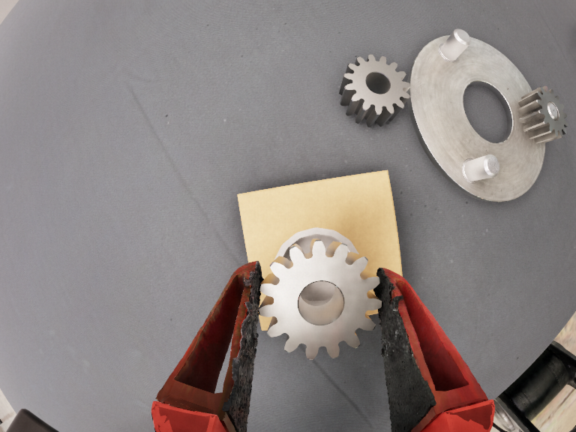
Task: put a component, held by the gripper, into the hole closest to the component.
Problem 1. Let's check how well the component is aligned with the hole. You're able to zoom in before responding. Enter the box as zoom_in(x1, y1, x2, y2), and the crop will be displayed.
zoom_in(220, 200, 380, 360)
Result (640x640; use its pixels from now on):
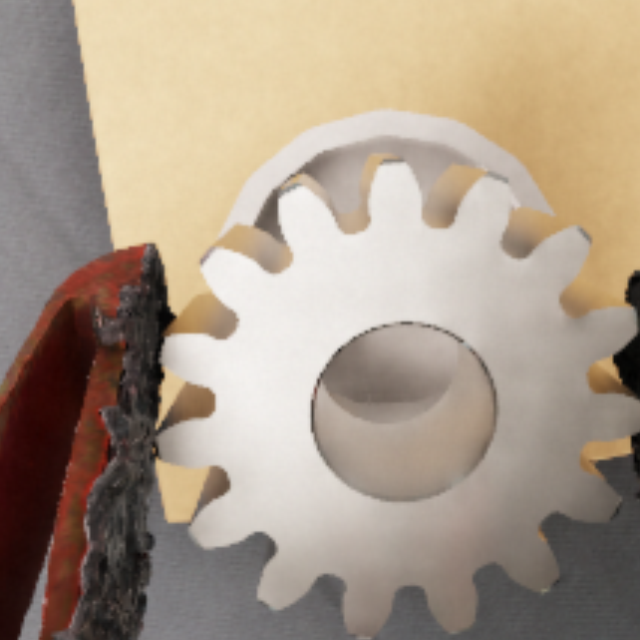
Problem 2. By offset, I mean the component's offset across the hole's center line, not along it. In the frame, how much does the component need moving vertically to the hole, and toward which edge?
2.0 mm, toward the bottom edge
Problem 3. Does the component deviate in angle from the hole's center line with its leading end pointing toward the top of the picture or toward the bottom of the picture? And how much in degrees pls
Down, 5°
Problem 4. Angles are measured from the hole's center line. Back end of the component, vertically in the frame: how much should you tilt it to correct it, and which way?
5°, down
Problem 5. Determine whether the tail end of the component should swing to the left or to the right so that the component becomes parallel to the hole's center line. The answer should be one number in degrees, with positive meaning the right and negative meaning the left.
-1
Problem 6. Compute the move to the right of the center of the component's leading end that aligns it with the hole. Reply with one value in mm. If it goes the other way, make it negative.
2.1
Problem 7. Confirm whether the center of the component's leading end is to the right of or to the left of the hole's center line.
Left
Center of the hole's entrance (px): [391, 291]
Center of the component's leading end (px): [387, 354]
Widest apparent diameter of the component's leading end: 395 px
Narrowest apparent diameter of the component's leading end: 383 px
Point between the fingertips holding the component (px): [396, 320]
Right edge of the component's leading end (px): [583, 350]
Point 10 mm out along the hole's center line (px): [394, 307]
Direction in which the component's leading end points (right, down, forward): [0.05, 0.07, 1.00]
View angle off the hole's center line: 13°
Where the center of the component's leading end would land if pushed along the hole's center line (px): [376, 277]
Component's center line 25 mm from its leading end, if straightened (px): [398, 436]
